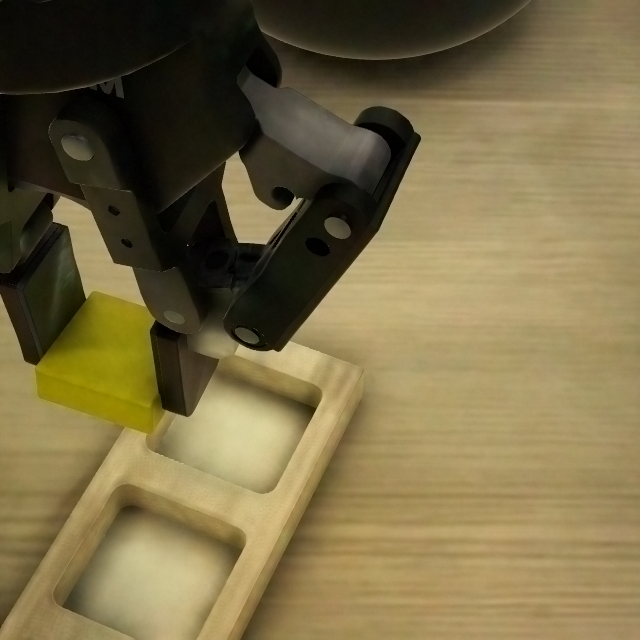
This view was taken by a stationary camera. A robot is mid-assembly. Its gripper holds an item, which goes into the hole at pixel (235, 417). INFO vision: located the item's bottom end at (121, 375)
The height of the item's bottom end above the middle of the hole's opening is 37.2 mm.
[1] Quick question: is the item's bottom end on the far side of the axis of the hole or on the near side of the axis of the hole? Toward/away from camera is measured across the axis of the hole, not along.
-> Near side
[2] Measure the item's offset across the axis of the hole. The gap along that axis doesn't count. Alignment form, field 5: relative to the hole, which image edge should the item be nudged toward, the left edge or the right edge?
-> Right edge
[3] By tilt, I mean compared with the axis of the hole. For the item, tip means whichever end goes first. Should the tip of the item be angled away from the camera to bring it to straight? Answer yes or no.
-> yes
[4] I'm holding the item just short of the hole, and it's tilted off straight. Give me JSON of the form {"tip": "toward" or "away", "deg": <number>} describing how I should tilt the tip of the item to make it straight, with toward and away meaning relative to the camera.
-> {"tip": "away", "deg": 8.7}
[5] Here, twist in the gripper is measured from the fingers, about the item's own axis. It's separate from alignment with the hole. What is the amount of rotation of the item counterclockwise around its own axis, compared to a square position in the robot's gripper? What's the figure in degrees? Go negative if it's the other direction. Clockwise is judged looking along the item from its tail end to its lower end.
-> +1.6
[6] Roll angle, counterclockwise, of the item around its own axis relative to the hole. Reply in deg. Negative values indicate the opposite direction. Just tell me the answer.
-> +3.5
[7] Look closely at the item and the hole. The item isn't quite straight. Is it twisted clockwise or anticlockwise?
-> anticlockwise
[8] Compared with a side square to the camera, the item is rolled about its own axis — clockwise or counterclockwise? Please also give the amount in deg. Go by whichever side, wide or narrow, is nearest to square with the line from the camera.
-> Clockwise, 26.9 degrees
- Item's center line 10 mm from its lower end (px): (120, 347)
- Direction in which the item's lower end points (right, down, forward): [-0.09, 0.73, 0.68]
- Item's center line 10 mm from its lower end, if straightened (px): (117, 352)
